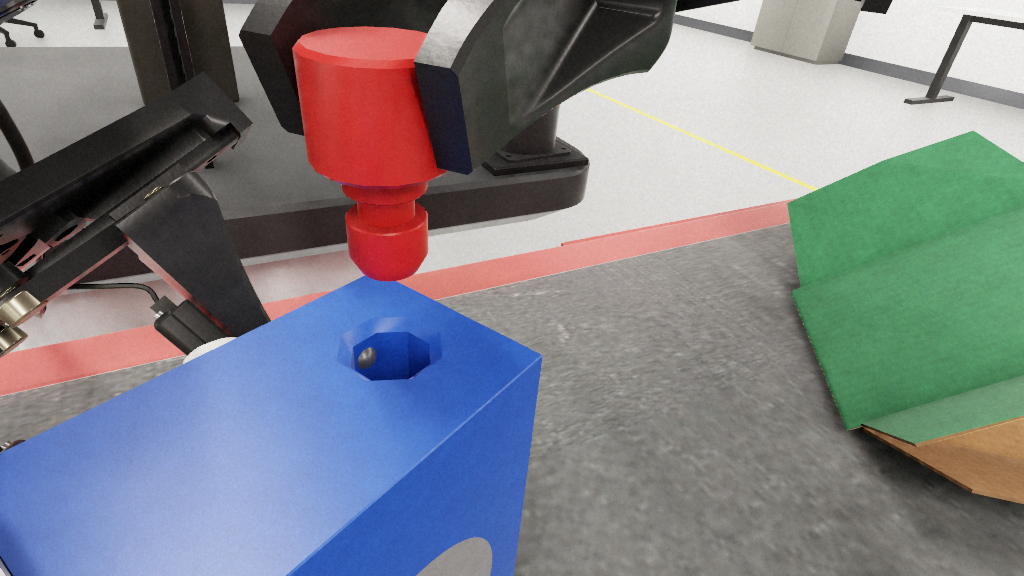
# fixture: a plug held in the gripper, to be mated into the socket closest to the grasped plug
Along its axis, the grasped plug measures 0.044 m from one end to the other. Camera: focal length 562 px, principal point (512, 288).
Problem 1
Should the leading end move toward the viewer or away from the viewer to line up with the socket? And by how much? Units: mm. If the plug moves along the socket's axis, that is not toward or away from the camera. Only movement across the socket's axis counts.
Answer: 5 mm toward
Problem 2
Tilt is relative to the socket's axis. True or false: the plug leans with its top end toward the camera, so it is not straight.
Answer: True
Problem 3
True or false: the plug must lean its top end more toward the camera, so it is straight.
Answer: False
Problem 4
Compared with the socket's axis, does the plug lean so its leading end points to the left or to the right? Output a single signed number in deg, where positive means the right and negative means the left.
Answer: 1
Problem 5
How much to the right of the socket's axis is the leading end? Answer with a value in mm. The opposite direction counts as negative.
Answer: 1
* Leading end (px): (390, 265)
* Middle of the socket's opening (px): (390, 346)
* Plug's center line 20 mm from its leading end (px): (384, 177)
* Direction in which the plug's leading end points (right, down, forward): [-0.07, 0.82, 0.57]
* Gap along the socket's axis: 18 mm
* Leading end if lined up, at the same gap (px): (387, 278)
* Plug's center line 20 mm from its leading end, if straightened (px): (386, 175)
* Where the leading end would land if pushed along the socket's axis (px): (392, 333)
